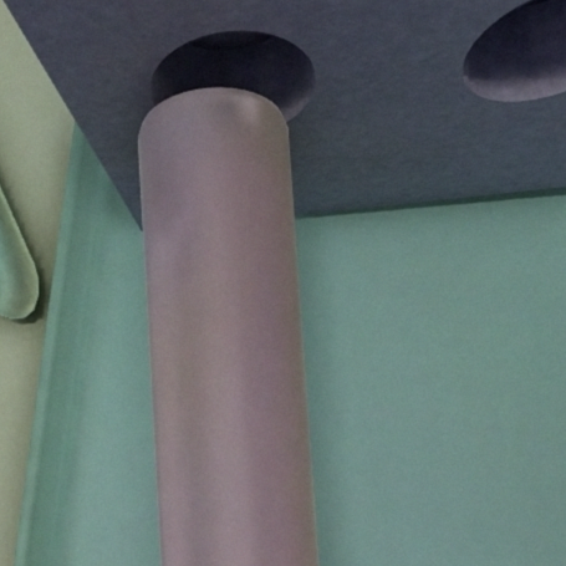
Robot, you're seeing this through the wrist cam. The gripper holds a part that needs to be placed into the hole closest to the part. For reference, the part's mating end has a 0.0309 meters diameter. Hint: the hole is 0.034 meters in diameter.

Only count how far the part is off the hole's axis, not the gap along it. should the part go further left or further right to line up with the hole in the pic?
further right
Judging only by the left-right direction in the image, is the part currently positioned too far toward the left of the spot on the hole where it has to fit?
Yes
